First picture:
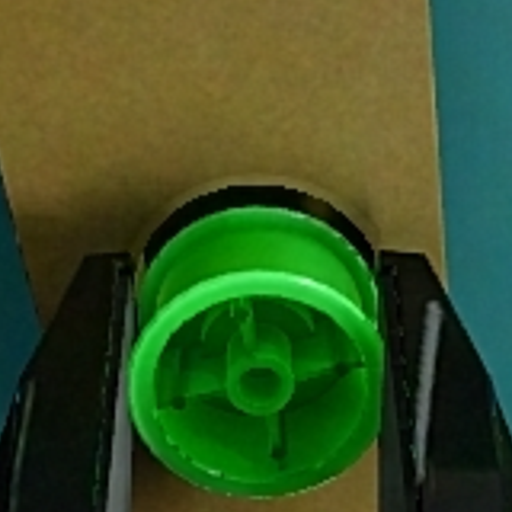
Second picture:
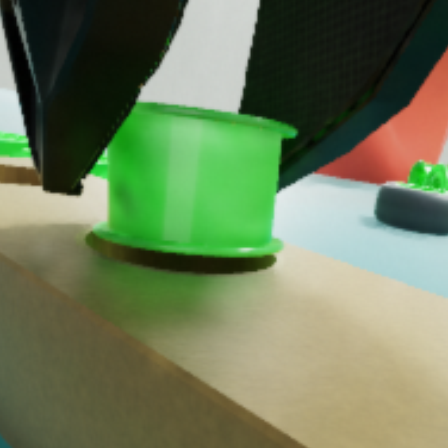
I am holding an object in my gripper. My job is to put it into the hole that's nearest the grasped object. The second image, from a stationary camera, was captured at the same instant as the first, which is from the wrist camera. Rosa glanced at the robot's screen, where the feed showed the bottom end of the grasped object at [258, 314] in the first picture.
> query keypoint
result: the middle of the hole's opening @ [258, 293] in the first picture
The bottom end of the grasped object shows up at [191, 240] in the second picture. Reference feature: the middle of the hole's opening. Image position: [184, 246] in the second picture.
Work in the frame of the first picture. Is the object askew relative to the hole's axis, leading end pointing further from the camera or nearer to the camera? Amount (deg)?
5.2° further
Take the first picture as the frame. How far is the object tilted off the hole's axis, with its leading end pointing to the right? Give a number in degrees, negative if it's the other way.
-1.1
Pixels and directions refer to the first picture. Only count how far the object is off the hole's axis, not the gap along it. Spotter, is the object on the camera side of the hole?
No
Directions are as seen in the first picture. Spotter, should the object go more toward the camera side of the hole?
Yes
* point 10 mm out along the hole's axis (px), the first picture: [257, 345]
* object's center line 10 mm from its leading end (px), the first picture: [259, 361]
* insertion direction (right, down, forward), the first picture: [-0.01, -0.55, 0.84]
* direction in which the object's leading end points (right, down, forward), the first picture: [-0.03, -0.47, 0.88]
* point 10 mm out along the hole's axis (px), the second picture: [189, 174]
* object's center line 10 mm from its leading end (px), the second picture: [195, 165]
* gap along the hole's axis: 1.4 mm
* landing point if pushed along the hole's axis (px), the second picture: [190, 249]
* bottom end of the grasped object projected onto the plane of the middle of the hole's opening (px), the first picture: [258, 307]
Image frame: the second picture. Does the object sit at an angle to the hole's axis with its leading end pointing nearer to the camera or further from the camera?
nearer
